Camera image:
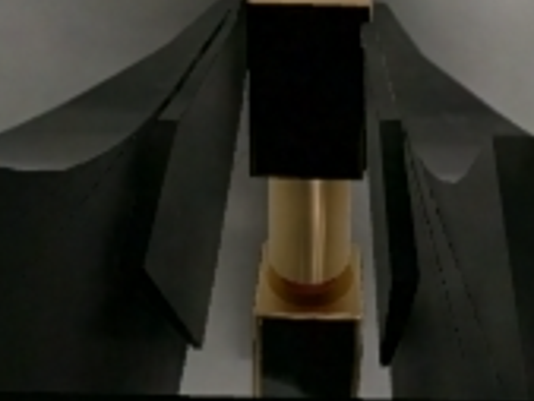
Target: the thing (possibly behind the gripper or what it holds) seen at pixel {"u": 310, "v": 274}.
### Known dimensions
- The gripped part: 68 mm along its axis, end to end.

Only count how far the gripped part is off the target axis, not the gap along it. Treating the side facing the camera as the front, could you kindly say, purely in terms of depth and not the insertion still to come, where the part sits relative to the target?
In front of it
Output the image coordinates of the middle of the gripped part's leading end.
[309, 275]
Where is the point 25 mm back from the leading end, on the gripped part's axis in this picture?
[310, 175]
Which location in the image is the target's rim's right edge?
[353, 275]
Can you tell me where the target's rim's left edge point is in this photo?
[266, 273]
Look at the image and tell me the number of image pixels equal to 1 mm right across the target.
4.5
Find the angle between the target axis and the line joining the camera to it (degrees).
50.5°
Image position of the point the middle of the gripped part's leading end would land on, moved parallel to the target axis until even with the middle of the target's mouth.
[308, 280]
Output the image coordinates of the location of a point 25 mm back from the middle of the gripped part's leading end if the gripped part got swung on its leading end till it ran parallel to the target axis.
[312, 174]
